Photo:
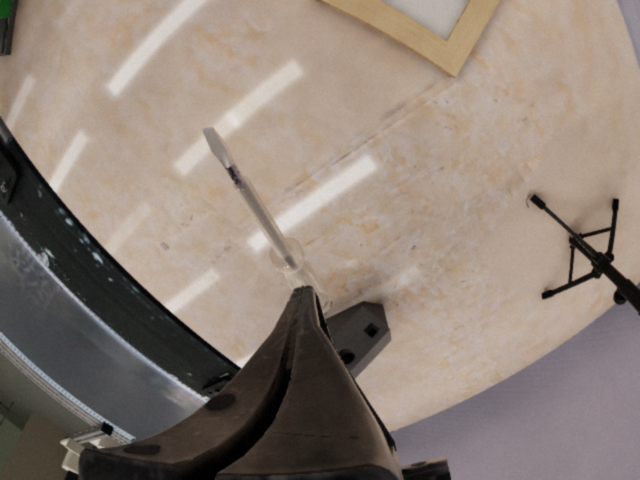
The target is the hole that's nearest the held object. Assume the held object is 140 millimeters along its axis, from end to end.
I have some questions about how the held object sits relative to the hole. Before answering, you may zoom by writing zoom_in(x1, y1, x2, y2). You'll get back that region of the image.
zoom_in(250, 230, 410, 390)
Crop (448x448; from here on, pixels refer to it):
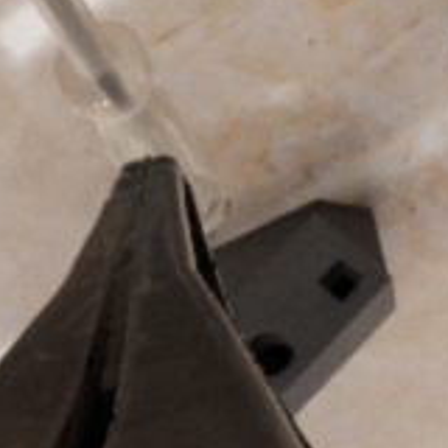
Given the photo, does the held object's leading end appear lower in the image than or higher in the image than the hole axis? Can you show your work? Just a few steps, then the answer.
Leading end at [198, 214], hole at [269, 354]
Gap along the axis ≈ 122.1 mm
Pushed straight in, it lands at [282, 343]
Its miss has a component of 9.4 px up in the image
Scale that way ≈ 2.82 px/mm
Offset = 9.4 / 2.82 = 3.3 mm
Answer: higher
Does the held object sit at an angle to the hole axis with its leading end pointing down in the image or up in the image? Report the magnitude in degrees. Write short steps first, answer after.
Leading end at [198, 214]
50 mm back along its center line: [140, 127]
If it were straight, that would be at [128, 103]
The difference has a component of 24.1 px down in the image
At about 5.28 px/mm, that's 24.1 / 5.28 = 4.6 mm
Its back end leans asin(4.6 / 50) = 5° that way, so its leading end points up in the image
Answer: 5° up
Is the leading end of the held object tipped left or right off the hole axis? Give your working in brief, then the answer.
Leading end at [198, 214]
50 mm back along its center line: [140, 127]
If it were straight, that would be at [128, 103]
The difference has a component of 12.5 px right
At about 5.79 px/mm, that's 12.5 / 5.79 = 2.2 mm
Its back end leans asin(2.2 / 50) = 3° that way, so its leading end points left
Answer: left
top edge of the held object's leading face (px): [197, 186]
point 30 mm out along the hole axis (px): [253, 333]
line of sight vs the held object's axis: 20°
